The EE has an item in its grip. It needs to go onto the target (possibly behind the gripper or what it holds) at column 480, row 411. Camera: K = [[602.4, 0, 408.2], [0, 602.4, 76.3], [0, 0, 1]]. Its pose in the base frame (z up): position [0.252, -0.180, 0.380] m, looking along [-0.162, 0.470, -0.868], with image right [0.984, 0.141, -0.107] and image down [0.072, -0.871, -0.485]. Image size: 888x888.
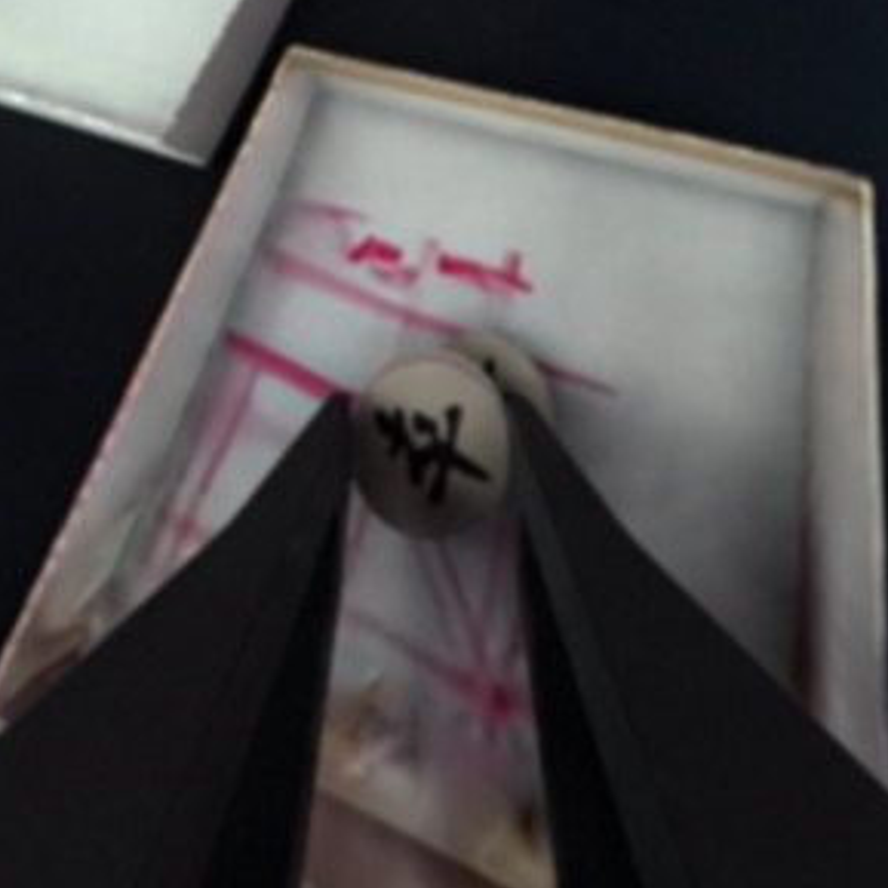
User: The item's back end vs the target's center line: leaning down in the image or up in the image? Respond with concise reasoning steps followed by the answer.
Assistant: Leading end at [430, 425]
10 mm back along its center line: [429, 449]
If it were straight, that would be at [425, 426]
The difference has a component of 22.7 px down in the image
At about 7.24 px/mm, that's 22.7 / 7.24 = 3.1 mm
Its back end leans asin(3.1 / 10) = 18° that way, so its leading end points up in the image
=> Down

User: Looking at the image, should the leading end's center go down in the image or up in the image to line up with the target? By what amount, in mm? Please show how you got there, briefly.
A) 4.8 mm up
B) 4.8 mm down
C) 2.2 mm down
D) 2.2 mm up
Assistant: Leading end at [430, 425], target at [480, 411]
Gap along the axis ≈ 4.9 mm
Pushed straight on, it lands at [432, 425]
Its miss has a component of 13.8 px down in the image
Scale that way ≈ 6.27 px/mm
Offset = 13.8 / 6.27 = 2.2 mm
=> D

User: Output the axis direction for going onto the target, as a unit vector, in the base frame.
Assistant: [0.00, 0.00, -1.00]

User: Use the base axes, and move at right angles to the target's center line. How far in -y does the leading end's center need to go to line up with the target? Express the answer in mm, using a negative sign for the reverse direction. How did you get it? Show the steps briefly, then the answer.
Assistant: Move right ≈ 8.8 mm, along [0.99, 0.14, 0.00]
Move down in the image ≈ -2.2 mm, along [0.14, -0.99, 0.00]
y: 8.8 × 0.14 + -2.2 × -0.99 = 3.4 mm
=> -3.4

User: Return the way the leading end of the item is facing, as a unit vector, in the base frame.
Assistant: [-0.10, 0.30, -0.95]

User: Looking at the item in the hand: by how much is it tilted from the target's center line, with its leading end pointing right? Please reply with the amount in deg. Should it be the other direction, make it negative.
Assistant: -3

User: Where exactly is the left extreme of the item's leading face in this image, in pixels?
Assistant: [355, 427]

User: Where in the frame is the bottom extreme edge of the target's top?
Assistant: [484, 498]

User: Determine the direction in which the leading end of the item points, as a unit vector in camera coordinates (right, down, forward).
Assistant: [0.04, 0.19, 0.98]

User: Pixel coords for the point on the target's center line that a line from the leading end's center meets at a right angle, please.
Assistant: [480, 411]

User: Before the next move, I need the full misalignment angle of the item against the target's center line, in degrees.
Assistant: 19°
